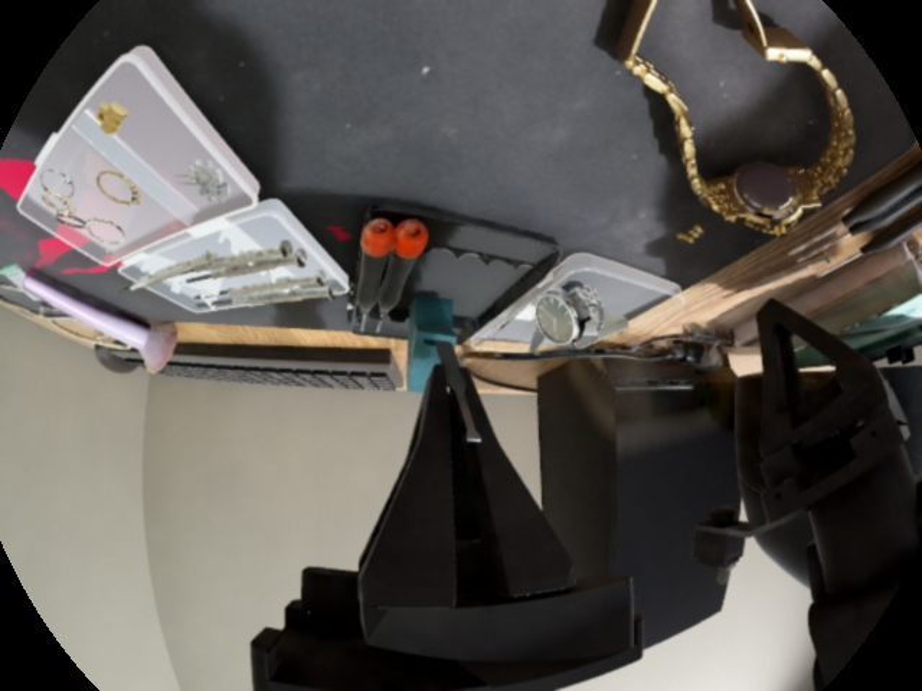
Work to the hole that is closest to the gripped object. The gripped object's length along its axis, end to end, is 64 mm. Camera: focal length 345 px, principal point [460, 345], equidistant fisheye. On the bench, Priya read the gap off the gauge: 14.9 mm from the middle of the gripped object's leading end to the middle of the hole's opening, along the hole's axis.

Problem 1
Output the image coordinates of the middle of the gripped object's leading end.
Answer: [443, 342]

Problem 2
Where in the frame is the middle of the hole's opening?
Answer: [432, 343]

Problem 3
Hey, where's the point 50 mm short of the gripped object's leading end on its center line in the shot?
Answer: [464, 410]

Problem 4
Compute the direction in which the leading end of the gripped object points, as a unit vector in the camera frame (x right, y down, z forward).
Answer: [-0.17, -0.40, 0.90]

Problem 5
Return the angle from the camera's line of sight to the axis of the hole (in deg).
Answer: 18°

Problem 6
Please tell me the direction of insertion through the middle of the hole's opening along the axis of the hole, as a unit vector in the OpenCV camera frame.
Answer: [-0.18, -0.29, 0.94]

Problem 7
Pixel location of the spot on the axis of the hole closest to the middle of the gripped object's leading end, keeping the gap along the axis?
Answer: [435, 353]

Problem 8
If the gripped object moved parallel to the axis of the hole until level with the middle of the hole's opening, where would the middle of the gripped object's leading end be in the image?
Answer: [439, 332]

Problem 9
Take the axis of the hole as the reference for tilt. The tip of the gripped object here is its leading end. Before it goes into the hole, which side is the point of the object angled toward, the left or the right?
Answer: It's angled toward the right.

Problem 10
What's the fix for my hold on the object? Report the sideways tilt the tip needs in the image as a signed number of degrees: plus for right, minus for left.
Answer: -3°

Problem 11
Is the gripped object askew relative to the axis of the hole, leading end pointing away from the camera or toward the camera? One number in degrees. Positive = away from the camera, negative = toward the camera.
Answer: -6

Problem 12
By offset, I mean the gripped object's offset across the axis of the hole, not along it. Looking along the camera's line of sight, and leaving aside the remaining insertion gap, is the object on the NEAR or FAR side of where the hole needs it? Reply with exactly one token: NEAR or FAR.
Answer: NEAR

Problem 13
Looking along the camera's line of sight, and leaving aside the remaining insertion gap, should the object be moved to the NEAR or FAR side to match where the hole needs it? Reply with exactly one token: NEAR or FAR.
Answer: FAR
